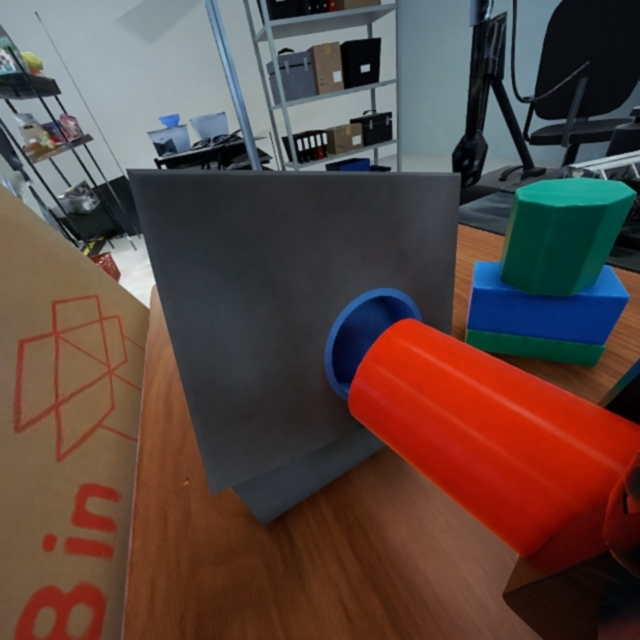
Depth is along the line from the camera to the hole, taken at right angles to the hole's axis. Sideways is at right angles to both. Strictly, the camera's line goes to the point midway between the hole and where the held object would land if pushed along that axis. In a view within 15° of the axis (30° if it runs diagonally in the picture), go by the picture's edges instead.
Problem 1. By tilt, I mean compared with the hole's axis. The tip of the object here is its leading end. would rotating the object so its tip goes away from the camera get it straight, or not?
yes
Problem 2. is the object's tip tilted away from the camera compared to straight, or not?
no
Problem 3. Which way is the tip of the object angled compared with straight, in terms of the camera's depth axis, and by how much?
Toward the camera, 22°
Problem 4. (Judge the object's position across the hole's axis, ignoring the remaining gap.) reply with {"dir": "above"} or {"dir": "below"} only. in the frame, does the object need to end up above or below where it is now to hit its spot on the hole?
{"dir": "above"}
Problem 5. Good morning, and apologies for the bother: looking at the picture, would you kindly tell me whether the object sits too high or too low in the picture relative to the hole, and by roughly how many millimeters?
Too low, by 4.0 mm
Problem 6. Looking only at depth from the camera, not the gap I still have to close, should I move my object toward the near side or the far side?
Toward the far side.
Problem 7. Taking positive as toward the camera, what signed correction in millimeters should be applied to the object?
-1.4 mm
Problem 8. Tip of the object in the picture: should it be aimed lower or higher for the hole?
lower
